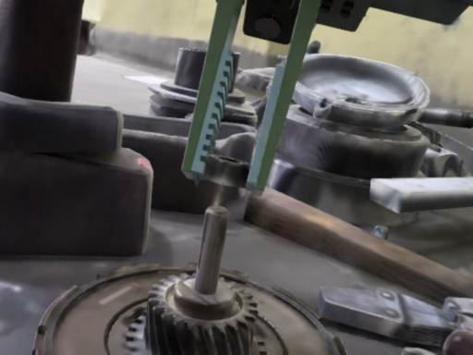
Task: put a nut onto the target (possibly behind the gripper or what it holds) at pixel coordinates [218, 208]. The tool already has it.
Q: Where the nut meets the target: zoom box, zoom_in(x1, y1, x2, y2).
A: zoom_in(180, 130, 280, 230)
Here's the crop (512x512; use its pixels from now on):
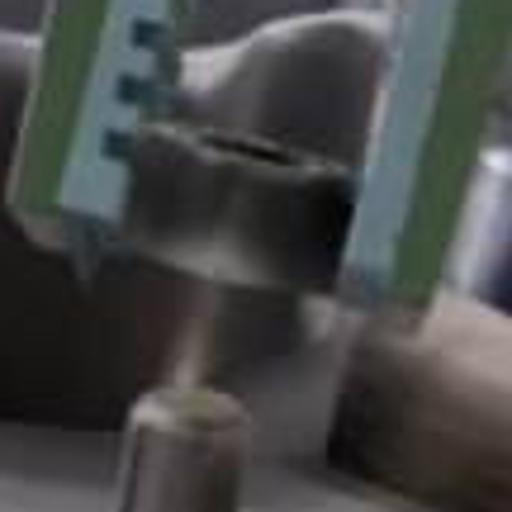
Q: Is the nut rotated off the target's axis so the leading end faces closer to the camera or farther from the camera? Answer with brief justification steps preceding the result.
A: Leading end at (225, 260)
10 mm back along its center line: (257, 129)
If it were straight, that would be at (246, 130)
The difference has a component of 4.3 px farther from the camera
At about 3.23 px/mm, that's 4.3 / 3.23 = 1.3 mm
Its top leans asin(1.3 / 10) = 7° that way, so its leading end points closer to the camera
=> closer
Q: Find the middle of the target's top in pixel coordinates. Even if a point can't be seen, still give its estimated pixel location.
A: (195, 402)
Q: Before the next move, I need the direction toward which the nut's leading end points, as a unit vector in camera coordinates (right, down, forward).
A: [-0.24, 0.96, 0.14]
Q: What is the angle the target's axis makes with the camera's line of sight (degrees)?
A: 70 degrees
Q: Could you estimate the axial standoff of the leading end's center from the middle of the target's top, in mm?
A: 11.2 mm
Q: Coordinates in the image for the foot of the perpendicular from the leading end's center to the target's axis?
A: (218, 261)
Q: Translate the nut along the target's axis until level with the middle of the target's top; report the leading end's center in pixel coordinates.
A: (203, 402)
